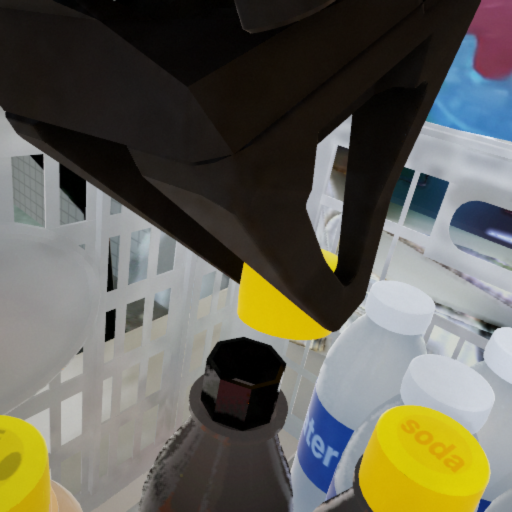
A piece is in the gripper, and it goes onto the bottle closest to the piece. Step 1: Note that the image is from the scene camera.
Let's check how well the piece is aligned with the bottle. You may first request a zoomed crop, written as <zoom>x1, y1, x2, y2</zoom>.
<zoom>150, 250, 370, 470</zoom>
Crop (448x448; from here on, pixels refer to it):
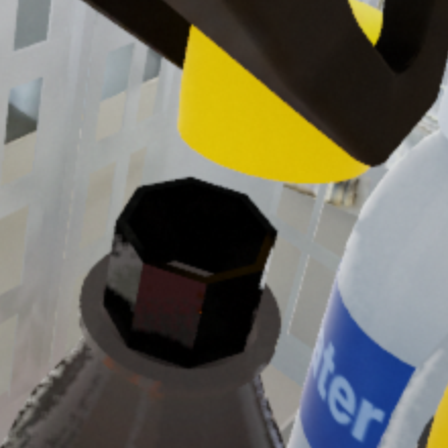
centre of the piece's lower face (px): [275, 137]
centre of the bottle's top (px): [197, 226]
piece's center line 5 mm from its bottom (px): [281, 104]
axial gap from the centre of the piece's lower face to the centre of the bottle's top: 1.4 cm
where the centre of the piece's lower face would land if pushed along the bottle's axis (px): [256, 217]
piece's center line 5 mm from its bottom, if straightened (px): [282, 107]
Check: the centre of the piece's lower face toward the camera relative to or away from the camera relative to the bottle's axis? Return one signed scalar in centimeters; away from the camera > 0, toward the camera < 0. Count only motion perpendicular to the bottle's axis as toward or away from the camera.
0.5
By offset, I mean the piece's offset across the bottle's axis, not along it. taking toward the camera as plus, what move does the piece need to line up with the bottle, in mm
+5 mm
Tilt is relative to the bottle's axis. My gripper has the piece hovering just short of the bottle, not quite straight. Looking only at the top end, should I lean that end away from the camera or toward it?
Toward the camera.
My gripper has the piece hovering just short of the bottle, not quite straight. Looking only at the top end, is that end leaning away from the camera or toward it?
Away from the camera.
